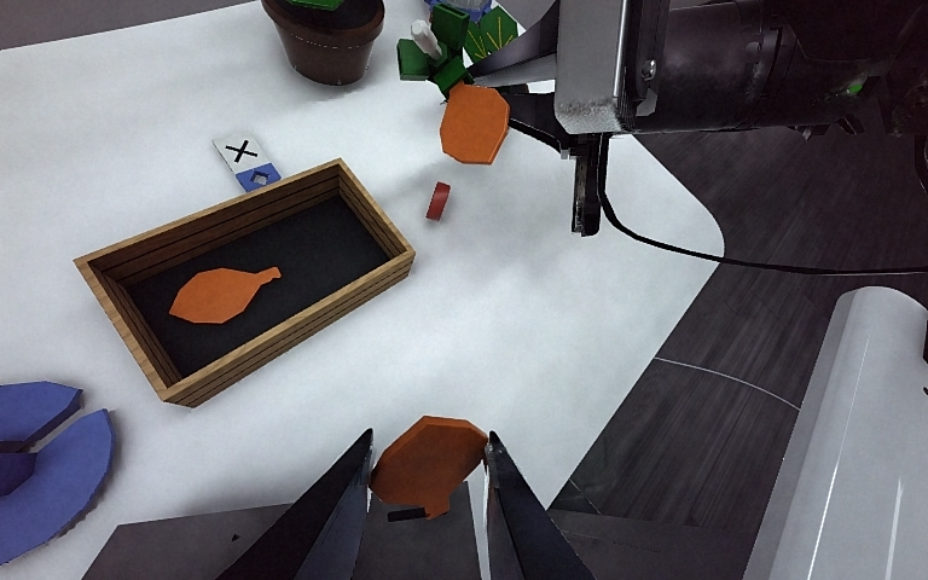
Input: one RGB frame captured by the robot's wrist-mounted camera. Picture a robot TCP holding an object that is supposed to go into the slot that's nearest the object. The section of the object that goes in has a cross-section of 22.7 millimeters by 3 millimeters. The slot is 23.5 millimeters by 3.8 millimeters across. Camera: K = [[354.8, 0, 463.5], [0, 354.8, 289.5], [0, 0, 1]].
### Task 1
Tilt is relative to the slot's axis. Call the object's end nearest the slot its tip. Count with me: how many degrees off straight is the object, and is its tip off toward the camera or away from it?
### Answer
10 degrees, away from the camera.

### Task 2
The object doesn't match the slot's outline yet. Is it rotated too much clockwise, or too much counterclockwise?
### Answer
It's rotated too much counterclockwise.

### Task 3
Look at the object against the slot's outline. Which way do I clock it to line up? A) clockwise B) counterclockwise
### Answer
A

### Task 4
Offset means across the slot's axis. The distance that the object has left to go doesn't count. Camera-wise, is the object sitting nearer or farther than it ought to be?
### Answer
nearer

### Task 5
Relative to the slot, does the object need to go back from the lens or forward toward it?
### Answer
Back from the lens, 12.4 mm.

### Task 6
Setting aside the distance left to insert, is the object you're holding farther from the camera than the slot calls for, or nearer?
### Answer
Nearer

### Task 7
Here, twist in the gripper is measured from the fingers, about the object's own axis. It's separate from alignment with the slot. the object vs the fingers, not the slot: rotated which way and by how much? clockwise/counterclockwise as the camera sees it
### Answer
counterclockwise, 22°

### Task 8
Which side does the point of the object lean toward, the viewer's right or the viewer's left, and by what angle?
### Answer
The viewer's right, 2°

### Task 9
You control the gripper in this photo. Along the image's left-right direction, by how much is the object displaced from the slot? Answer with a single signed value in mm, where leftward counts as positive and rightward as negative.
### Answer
-7.1 mm
